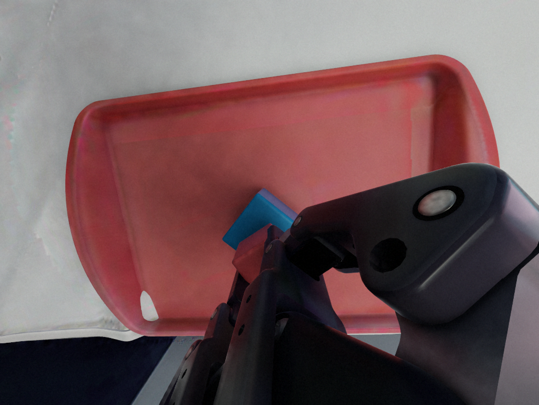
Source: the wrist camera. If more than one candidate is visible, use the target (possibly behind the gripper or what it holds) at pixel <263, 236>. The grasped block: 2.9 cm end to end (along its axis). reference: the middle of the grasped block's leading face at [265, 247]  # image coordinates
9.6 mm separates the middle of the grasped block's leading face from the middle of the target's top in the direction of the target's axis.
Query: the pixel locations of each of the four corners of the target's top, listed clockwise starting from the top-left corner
[257, 192], [307, 232], [268, 276], [220, 240]
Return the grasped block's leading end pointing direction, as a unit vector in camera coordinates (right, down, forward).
[-0.01, -0.19, 0.98]
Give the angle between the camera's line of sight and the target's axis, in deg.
21 deg
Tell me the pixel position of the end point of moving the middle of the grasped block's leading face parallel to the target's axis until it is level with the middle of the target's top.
[266, 242]
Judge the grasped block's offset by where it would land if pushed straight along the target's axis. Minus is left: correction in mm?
-4.0 mm
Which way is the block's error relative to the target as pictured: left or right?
Right
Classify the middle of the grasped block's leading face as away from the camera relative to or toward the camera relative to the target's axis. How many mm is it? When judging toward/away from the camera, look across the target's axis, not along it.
away, 4.5 mm
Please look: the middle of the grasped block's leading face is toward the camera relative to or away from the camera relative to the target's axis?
away
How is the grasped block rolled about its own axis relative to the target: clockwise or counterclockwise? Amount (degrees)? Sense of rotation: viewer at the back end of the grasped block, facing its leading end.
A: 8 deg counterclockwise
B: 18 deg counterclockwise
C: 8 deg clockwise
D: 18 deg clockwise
D
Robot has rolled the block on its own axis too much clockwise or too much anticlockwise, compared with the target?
clockwise
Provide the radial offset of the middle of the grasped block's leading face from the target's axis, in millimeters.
6.0 mm
